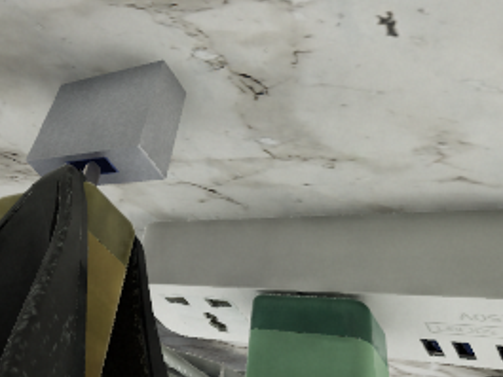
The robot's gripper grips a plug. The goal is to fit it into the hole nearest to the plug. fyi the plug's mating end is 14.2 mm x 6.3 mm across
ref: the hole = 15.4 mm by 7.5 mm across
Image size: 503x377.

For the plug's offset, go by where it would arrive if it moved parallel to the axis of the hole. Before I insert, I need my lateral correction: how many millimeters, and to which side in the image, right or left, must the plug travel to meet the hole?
3 mm, right
